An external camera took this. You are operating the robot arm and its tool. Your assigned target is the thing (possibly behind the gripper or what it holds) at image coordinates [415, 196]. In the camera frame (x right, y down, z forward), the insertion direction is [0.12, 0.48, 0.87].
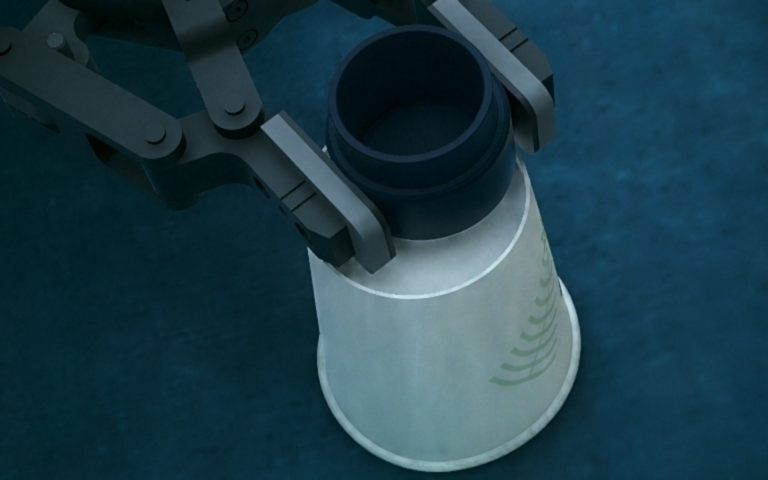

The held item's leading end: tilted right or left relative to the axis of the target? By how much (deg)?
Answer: Right, 0.8 deg
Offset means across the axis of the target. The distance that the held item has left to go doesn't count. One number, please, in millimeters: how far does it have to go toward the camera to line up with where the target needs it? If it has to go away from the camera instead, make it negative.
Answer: +4.3 mm
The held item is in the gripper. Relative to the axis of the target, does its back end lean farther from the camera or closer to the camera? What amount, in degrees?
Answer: Farther, 0.6 deg
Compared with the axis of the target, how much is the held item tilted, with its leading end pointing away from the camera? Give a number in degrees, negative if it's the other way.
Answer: -0.6
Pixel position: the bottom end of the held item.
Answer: [426, 166]
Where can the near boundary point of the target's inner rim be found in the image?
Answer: [435, 293]
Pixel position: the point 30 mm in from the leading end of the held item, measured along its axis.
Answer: [410, 94]
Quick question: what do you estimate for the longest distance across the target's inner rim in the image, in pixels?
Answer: 221 px
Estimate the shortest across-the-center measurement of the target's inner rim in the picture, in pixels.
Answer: 189 px
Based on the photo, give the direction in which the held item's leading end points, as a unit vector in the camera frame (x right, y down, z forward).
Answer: [0.14, 0.48, 0.86]
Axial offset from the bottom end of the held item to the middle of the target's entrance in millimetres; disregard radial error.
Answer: 5.1 mm
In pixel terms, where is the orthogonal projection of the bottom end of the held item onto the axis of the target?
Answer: [413, 185]
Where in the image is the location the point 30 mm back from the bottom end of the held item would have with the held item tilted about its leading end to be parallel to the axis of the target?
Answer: [412, 95]
